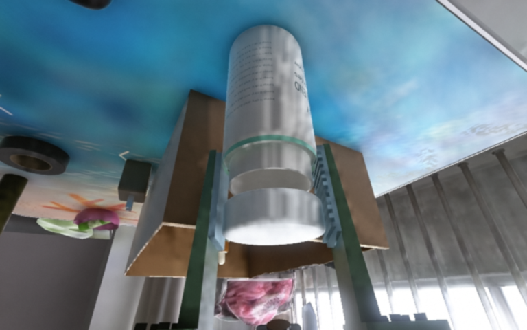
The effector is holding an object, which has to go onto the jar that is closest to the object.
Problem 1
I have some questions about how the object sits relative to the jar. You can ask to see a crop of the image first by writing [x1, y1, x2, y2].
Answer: [190, 140, 340, 290]
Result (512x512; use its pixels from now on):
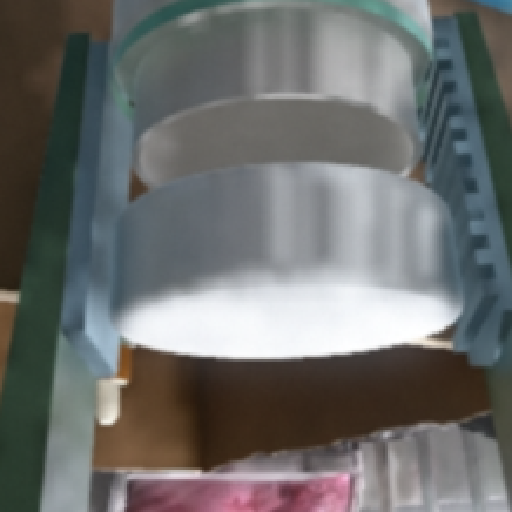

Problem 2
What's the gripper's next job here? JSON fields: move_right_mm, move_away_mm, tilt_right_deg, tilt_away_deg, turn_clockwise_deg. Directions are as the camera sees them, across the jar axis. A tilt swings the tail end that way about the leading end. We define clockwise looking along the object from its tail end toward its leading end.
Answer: {"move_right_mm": -0.4, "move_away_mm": -7.5, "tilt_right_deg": 0, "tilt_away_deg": -1, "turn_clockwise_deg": 0}
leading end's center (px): (281, 223)
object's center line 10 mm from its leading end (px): (284, 289)
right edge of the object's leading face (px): (446, 216)
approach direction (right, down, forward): [-0.02, -0.87, 0.49]
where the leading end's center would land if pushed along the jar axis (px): (279, 182)
